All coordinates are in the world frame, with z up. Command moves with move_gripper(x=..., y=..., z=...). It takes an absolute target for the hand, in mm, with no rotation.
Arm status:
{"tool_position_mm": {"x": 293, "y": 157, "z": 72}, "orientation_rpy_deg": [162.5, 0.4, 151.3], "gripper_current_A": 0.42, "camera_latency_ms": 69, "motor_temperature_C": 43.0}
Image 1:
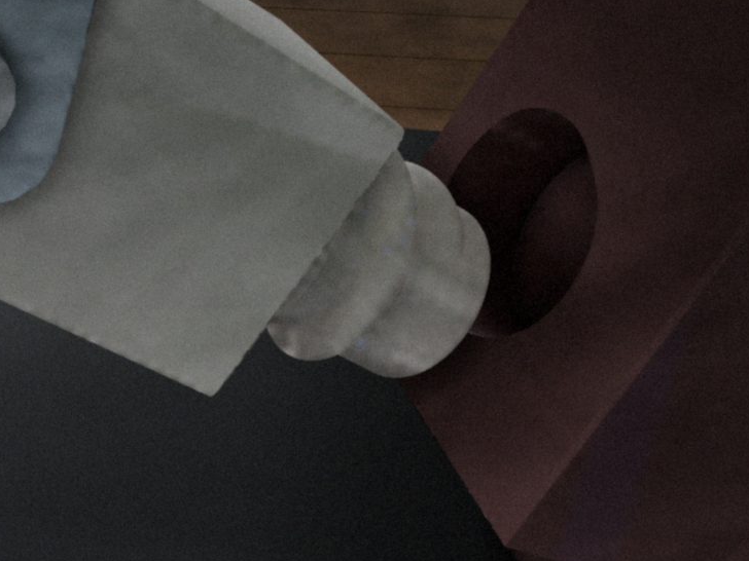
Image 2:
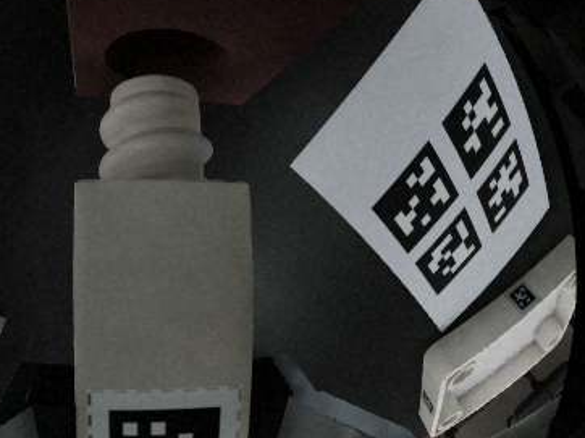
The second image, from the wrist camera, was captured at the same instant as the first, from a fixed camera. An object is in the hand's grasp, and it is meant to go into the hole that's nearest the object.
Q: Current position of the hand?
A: {"x": 293, "y": 157, "z": 72}
